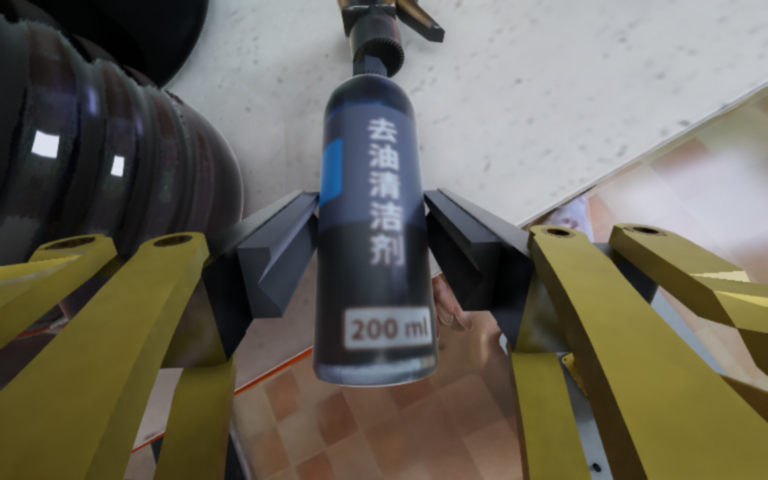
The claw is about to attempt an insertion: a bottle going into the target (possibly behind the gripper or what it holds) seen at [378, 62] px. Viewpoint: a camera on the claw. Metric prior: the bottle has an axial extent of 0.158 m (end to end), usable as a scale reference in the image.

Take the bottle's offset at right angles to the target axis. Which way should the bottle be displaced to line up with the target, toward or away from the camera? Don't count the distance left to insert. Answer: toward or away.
toward

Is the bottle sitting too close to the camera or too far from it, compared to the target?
Too far

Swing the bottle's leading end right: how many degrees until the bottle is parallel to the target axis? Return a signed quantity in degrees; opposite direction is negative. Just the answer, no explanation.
-5.3

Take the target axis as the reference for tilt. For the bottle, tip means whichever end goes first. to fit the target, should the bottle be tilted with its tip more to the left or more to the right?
left

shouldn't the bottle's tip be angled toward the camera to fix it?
yes

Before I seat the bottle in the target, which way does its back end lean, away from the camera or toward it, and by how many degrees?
Toward the camera, by 8.8 degrees.

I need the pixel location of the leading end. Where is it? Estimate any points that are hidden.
(368, 72)

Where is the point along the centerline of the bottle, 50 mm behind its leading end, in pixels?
(370, 144)

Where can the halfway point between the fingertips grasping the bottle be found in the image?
(372, 210)

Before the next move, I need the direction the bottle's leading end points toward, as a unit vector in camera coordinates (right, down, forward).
[-0.04, -0.95, 0.31]

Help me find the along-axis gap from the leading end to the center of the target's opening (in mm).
3.2 mm

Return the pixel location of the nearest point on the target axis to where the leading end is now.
(379, 67)

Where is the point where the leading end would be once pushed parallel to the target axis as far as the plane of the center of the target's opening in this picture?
(368, 67)

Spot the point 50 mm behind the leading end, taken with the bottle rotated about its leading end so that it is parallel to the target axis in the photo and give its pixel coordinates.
(380, 151)
